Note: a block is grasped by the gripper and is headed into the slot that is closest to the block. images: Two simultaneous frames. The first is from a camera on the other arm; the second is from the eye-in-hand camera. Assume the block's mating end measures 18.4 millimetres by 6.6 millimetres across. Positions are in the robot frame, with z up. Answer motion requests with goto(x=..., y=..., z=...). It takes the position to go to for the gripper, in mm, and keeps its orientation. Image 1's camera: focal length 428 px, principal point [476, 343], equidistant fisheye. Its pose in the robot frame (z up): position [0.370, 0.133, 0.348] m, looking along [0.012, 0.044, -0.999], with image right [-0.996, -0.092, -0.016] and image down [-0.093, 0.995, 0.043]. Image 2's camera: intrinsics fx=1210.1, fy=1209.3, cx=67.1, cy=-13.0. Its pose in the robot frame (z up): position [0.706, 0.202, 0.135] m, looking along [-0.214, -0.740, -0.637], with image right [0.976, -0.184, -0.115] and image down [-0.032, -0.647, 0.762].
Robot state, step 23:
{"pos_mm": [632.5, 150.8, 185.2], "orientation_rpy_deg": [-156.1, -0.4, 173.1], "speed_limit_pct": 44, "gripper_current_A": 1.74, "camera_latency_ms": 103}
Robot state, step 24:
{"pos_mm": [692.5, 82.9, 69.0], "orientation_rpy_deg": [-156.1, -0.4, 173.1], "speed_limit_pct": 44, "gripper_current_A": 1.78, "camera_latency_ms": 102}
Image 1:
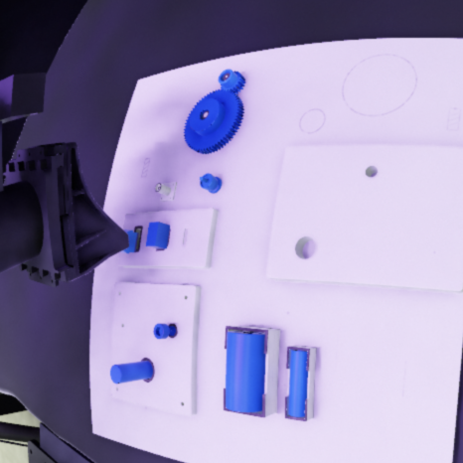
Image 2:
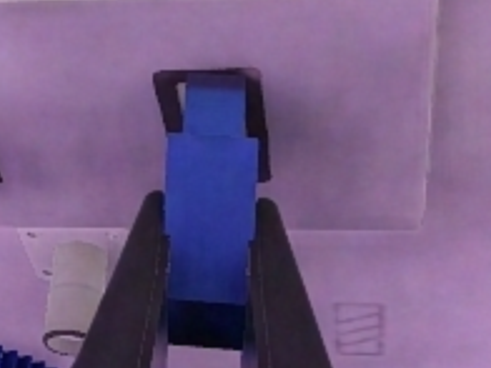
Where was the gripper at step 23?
[632.5, 150.8, 185.2]
